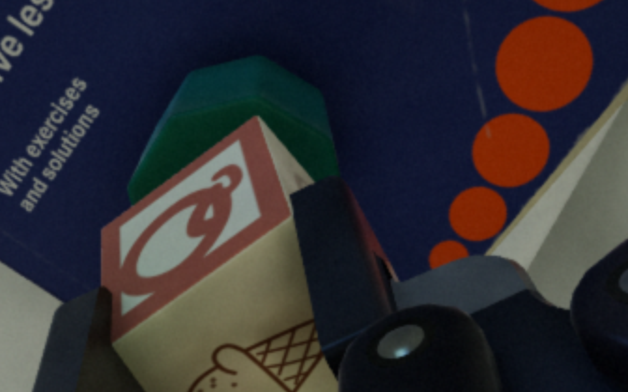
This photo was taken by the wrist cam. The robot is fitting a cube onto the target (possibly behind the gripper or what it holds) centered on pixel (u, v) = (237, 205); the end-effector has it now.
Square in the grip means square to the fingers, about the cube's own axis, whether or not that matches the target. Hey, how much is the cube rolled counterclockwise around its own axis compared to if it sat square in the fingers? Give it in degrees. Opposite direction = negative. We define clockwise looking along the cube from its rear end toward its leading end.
11
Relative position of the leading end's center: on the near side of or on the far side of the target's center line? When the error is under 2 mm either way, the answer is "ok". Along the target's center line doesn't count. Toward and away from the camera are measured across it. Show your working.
Leading end at (240, 240), target at (237, 205)
Gap along the axis ≈ 28.1 mm
Pushed straight on, it lands at (244, 182)
Its miss has a component of 23.2 px to the near side
Scale that way ≈ 5.26 px/mm
Offset = 23.2 / 5.26 = 4.4 mm
Answer: Near side
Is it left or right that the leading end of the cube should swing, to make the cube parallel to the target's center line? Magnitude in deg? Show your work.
Leading end at (240, 240)
20 mm back along its center line: (260, 320)
If it were straight, that would be at (236, 297)
The difference has a component of 25.2 px right
At about 7.62 px/mm, that's 25.2 / 7.62 = 3.3 mm
Its rear end leans asin(3.3 / 20) = 9° that way, so its leading end points left
Answer: Right, 9 degrees
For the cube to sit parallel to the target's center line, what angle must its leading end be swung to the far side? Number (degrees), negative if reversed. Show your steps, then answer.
If it were straight, the cube would be seen about 22° from end-on
It's seen about 33° from end-on
Its rear end leans 33 - 22 = 11° to the far side, so its leading end points to the near side
Answer: 11
